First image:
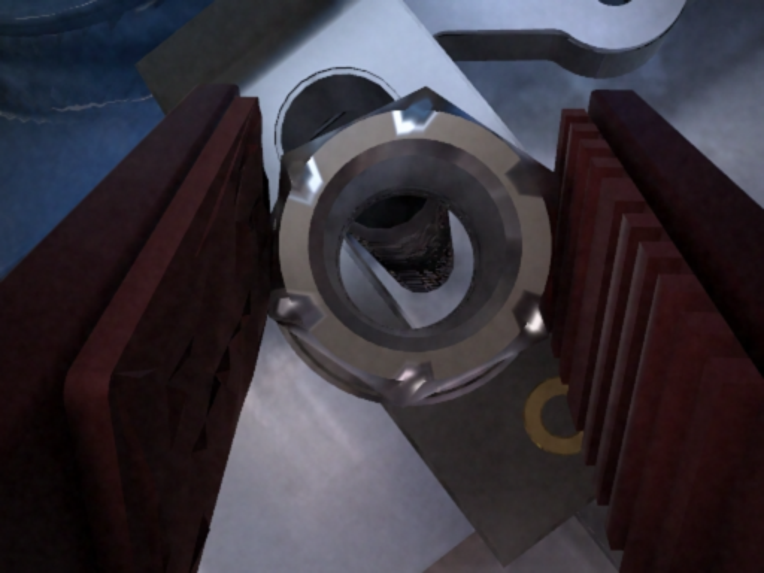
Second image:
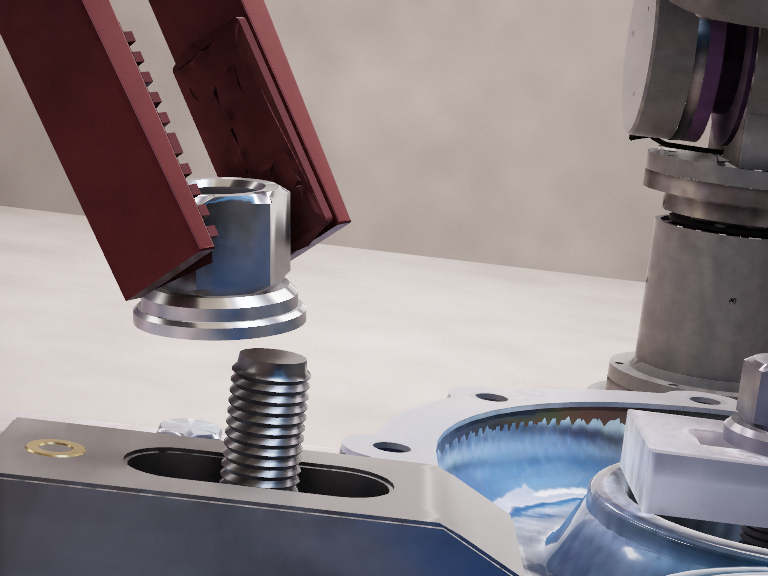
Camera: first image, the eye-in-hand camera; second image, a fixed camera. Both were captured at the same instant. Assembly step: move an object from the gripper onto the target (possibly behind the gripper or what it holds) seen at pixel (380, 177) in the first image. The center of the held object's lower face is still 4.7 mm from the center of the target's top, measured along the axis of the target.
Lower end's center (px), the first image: (406, 262)
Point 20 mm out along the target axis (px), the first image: (357, 131)
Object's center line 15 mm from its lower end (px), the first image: (411, 253)
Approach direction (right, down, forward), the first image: [0.11, 0.09, 0.99]
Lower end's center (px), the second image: (220, 319)
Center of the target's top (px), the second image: (273, 355)
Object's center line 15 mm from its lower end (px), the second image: (219, 240)
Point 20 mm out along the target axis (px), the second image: (285, 249)
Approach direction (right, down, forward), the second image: [-0.12, 0.98, 0.17]
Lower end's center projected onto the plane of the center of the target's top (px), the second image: (217, 344)
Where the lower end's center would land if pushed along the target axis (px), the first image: (409, 266)
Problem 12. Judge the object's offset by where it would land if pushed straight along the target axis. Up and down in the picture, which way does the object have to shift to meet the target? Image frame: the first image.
Up
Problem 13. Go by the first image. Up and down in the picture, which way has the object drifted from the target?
Down
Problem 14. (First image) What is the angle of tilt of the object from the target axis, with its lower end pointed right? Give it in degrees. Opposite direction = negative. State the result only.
-6
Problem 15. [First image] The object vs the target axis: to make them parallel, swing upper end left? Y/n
Yes
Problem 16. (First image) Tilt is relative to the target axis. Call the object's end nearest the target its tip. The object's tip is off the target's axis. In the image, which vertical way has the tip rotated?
Up
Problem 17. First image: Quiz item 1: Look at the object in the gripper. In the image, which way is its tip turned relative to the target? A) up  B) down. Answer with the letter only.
A
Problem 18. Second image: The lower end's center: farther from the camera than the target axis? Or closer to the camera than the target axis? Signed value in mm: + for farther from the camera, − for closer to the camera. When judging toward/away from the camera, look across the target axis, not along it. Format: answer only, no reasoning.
5
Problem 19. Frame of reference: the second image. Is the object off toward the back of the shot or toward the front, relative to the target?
Toward the back
